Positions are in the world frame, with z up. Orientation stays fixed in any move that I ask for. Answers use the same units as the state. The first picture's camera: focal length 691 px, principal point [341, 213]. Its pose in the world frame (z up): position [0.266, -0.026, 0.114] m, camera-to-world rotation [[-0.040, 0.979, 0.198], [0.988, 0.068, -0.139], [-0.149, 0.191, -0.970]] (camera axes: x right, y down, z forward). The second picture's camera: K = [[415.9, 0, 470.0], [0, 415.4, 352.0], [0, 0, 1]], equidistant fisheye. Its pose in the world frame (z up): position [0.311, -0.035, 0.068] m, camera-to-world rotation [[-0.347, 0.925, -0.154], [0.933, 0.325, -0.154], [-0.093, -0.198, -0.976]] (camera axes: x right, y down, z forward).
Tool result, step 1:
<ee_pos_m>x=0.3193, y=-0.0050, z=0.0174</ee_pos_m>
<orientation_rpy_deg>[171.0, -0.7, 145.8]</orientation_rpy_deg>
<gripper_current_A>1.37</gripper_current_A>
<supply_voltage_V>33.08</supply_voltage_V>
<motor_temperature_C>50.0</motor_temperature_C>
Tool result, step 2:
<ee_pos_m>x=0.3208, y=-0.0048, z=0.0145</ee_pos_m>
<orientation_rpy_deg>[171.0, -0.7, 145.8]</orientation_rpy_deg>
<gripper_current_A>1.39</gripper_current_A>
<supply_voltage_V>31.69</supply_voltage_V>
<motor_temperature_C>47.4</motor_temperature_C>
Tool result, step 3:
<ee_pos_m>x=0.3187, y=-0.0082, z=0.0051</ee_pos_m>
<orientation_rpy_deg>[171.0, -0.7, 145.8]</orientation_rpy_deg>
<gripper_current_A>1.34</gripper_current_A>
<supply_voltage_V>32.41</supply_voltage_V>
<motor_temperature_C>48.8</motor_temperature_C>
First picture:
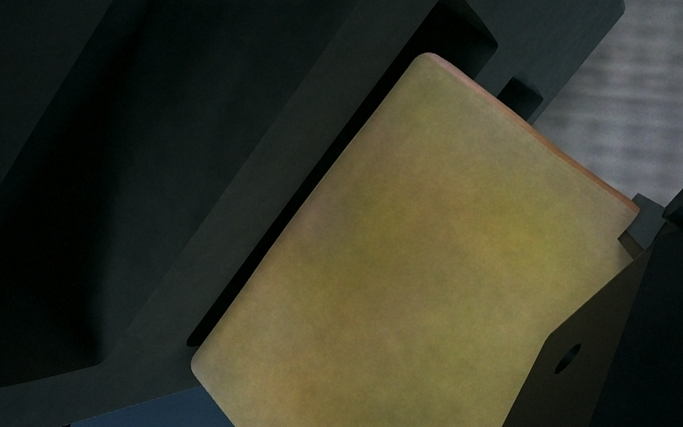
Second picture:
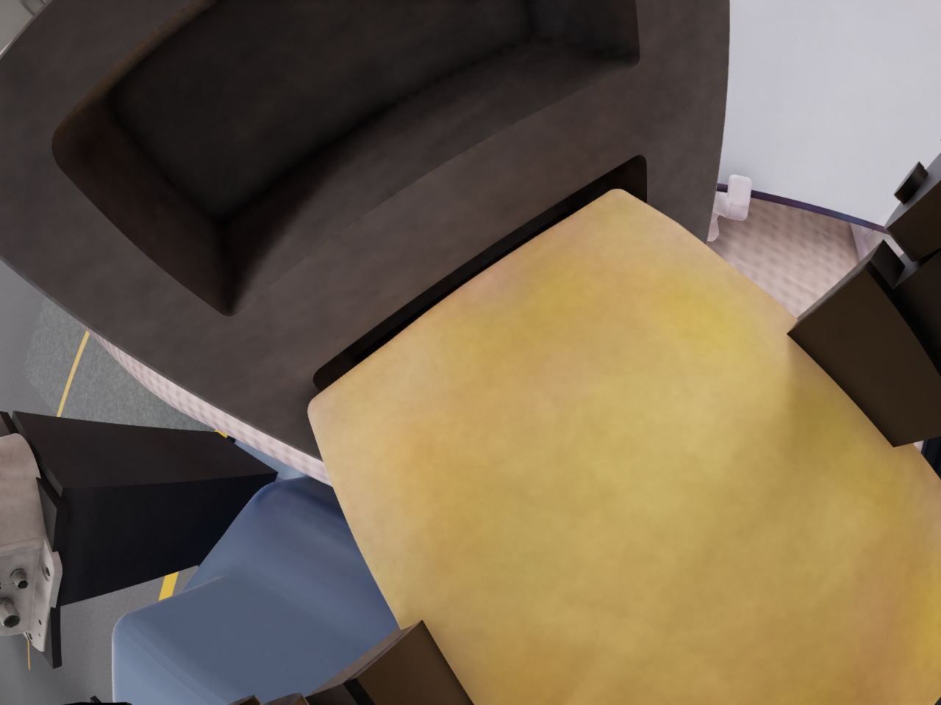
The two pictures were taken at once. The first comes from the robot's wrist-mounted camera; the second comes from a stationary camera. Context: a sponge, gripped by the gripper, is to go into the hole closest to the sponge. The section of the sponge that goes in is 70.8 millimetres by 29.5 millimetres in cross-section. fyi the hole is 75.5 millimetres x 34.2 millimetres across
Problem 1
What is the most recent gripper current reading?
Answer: 1.34 A
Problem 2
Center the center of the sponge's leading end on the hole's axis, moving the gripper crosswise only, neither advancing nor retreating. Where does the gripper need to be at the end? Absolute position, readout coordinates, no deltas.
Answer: x=0.3134, y=-0.0045, z=0.0048
